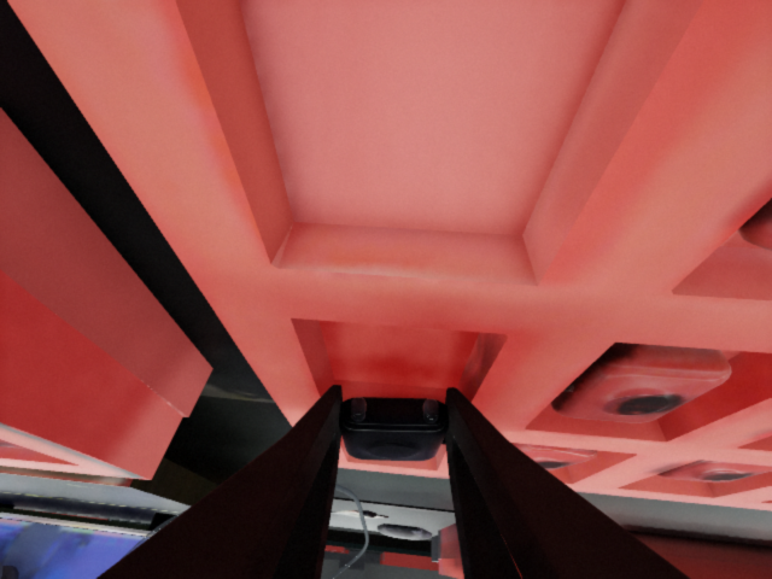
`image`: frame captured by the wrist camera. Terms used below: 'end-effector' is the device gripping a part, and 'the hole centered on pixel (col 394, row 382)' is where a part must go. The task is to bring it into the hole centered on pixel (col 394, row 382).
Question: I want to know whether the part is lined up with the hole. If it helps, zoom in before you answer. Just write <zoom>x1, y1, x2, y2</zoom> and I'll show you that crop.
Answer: <zoom>280, 130, 700, 550</zoom>
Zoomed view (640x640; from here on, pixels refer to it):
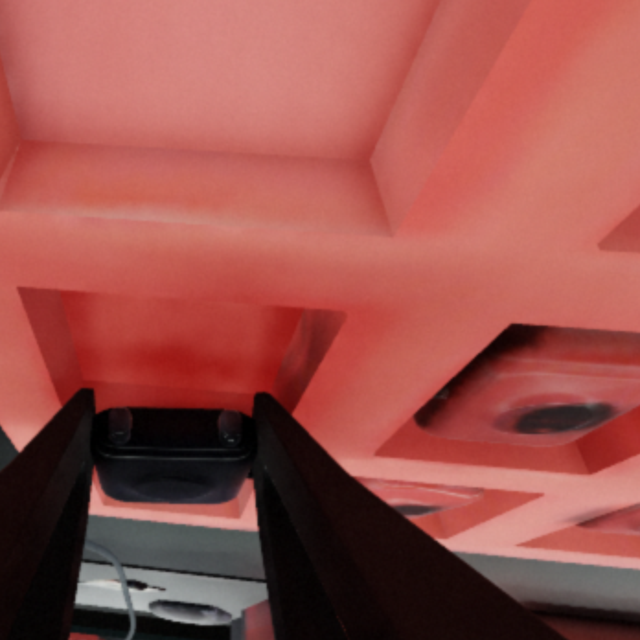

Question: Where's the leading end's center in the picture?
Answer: [172, 441]

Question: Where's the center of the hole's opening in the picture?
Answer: [174, 384]

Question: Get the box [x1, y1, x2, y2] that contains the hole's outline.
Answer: [13, 283, 351, 448]

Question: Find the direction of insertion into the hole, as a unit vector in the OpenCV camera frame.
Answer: [0.09, -0.77, 0.63]

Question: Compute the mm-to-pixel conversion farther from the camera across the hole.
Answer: 2.2

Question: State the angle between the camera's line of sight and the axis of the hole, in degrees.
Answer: 66°

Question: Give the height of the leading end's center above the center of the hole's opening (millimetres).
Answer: 1.4 mm

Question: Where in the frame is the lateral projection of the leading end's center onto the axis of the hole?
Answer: [173, 391]

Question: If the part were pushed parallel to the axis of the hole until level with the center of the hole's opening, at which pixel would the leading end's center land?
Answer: [172, 435]

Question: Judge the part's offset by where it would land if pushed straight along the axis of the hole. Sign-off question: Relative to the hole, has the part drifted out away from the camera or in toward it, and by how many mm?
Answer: Out away from the camera, 27.9 mm

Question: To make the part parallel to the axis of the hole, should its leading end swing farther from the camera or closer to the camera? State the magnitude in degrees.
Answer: closer, 1°

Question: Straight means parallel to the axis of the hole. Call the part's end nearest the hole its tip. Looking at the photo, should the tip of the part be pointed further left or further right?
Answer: It should be pointed further right.
